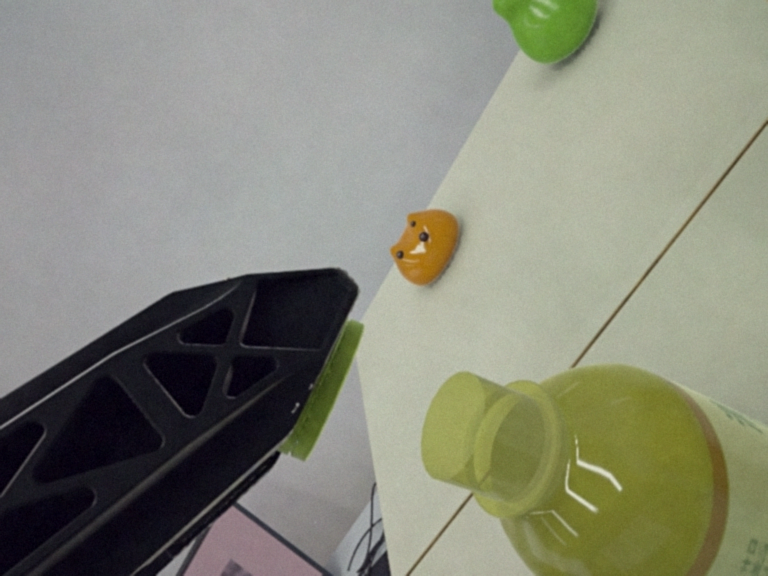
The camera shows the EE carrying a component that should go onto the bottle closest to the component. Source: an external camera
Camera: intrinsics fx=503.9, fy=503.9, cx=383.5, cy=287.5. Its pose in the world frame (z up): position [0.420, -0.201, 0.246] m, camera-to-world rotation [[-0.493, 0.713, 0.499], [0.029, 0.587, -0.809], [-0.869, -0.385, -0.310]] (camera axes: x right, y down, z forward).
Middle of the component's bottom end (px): (336,391)
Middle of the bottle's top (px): (450,423)
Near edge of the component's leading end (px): (340,392)
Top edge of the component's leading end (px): (365,325)
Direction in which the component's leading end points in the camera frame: [0.91, 0.41, 0.05]
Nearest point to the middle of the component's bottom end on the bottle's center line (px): (339,383)
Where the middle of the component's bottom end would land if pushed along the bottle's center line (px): (447,431)
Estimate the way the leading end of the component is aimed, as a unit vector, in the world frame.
[-0.13, 0.22, -0.97]
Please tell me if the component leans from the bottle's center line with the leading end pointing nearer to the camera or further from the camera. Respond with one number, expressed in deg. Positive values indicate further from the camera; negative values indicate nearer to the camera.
-15
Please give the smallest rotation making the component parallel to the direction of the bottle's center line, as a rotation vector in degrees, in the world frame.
[-13, -8, 0]
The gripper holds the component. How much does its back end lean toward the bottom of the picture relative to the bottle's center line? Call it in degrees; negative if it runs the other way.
-4
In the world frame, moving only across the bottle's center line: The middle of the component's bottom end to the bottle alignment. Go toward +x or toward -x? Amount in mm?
1.3 mm -x
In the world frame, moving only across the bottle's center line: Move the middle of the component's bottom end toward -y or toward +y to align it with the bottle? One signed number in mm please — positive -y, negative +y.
1.1
